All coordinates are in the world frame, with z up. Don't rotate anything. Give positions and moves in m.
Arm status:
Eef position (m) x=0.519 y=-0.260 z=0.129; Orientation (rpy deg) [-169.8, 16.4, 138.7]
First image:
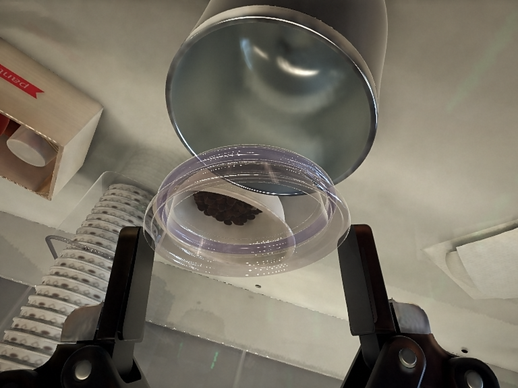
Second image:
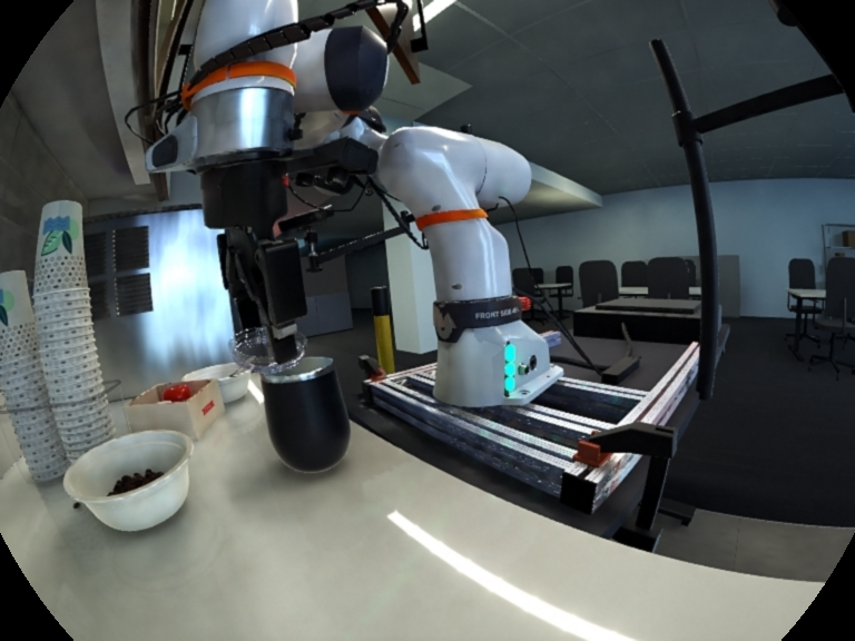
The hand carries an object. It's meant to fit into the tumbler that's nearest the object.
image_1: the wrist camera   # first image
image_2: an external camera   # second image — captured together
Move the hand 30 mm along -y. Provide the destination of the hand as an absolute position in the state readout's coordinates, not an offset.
x=0.519 y=-0.290 z=0.129
